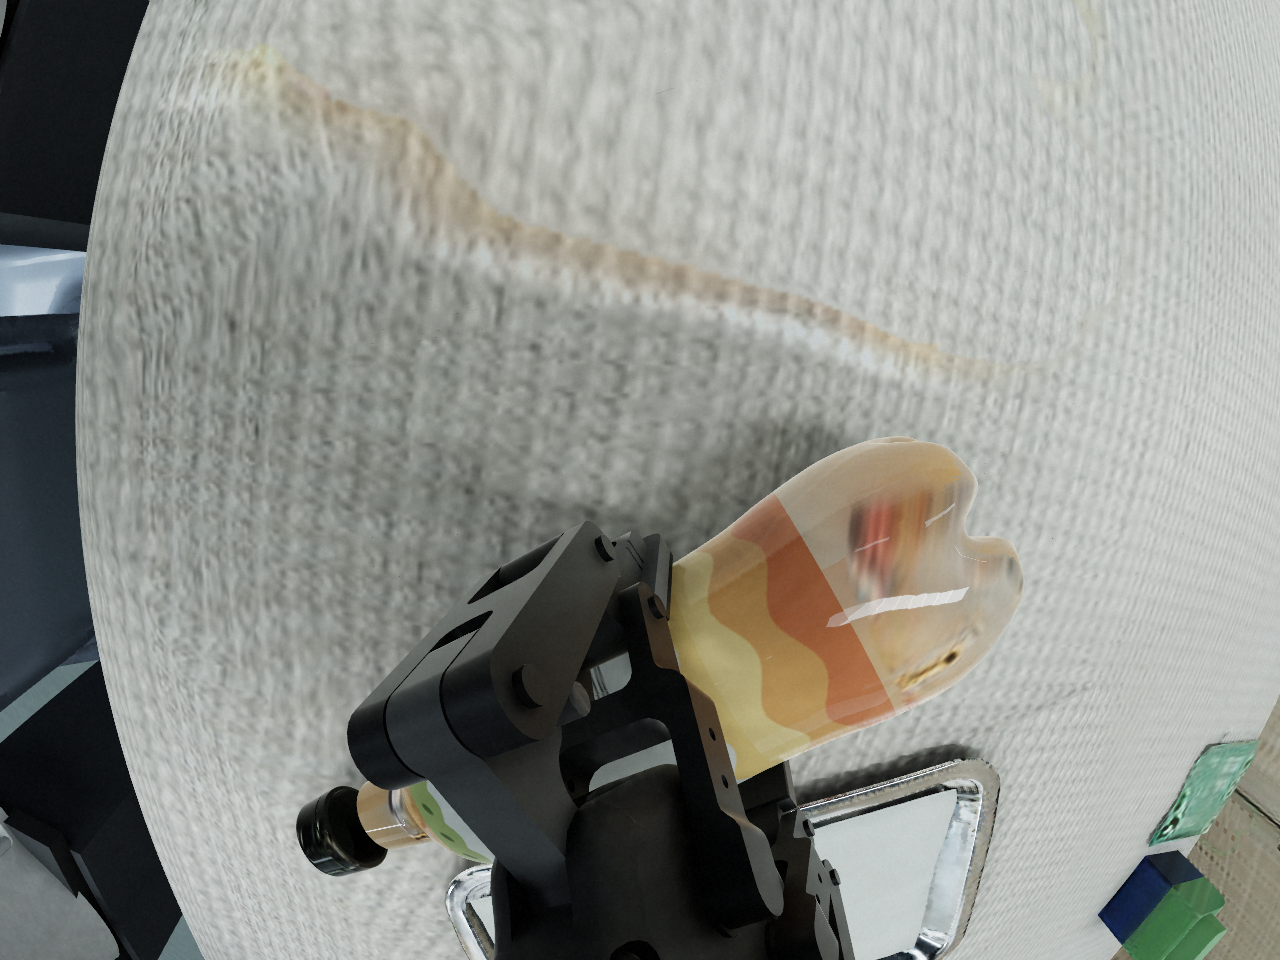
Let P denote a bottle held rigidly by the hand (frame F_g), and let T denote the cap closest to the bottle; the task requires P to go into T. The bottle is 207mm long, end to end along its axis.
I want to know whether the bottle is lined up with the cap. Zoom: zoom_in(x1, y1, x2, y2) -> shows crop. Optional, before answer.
zoom_in(300, 740, 500, 940)
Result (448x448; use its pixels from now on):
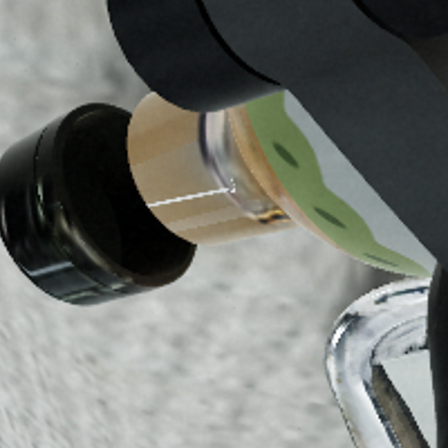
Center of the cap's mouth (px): [129, 192]
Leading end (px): [191, 166]
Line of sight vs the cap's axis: 49.3°
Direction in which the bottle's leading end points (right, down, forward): [-0.85, 0.51, 0.15]
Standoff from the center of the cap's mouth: 12.6 mm
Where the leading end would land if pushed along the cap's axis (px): [136, 190]
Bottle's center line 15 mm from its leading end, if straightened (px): [260, 135]
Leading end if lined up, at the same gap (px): [184, 169]

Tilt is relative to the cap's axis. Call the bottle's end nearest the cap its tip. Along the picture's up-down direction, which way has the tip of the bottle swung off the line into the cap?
Upward

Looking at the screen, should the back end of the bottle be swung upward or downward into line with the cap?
upward

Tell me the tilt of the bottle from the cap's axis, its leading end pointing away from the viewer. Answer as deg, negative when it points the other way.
5.7

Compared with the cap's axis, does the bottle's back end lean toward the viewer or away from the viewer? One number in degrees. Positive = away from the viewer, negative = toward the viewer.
-5.7
